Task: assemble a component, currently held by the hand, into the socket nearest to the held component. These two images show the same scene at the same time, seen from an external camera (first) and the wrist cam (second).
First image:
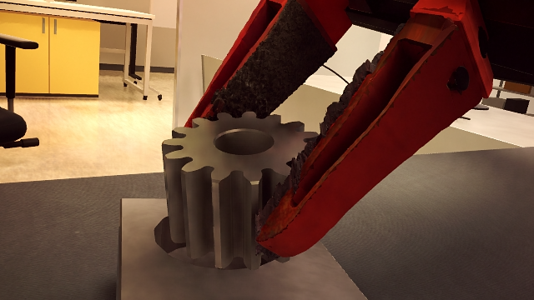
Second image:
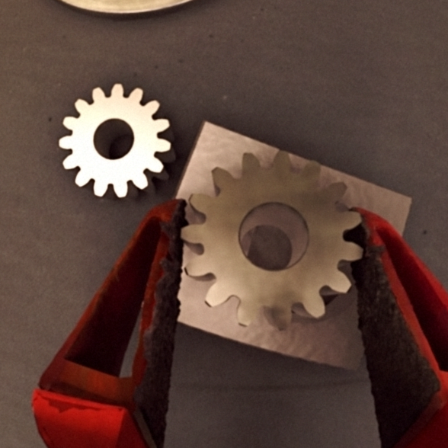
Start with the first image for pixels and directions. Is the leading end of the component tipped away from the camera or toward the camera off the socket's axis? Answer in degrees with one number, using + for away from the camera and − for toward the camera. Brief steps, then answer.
If it were straight, the component would be seen about 65° from end-on
It's seen about 54° from end-on
Its rear end leans 65 - 54 = 11° toward the camera, so its leading end points away from the camera
So: +11
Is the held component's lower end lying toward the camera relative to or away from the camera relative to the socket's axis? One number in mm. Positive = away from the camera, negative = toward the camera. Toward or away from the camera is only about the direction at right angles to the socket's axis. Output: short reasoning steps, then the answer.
The first image: leading end at x=244, y=221, socket at x=221, y=234
The second image: leading end at x=265, y=250, socket at x=312, y=260
Let g be the gap along the axis, d the offset away from the first image's camera, and s the offset to the right in the first image
s ≈ 6.5 mm
In the first image it looks 4.4 mm out along the axis: 0.89 g + 0.45 d - 0.01 s = 4.4
In the second image it looks -13.6 mm out along the axis: 0.3 g + 0.92 d - 0.27 s = -13.6
Solving: g = 13.8 mm, d = -17.4 mm
So: -17.4
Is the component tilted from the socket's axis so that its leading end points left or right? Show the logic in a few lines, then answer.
Leading end at x=244, y=221
20 mm back along its center line: x=243, y=159
If it were straight, that would be at x=252, y=154
The difference has a component of 8.3 px left
At about 3.7 px/mm, that's 8.3 / 3.7 = 2.2 mm
Its rear end leans asin(2.2 / 20) = 6° that way, so its leading end points right
So: Right
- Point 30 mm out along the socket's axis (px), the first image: x=230, y=147
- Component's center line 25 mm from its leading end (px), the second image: x=274, y=236
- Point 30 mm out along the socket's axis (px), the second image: x=345, y=269
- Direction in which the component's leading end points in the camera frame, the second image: [-0.01, 0.44, 0.90]
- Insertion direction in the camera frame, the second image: [-0.09, 0.25, 0.96]
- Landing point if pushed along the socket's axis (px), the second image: x=258, y=247
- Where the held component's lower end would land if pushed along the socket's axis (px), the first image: x=238, y=263
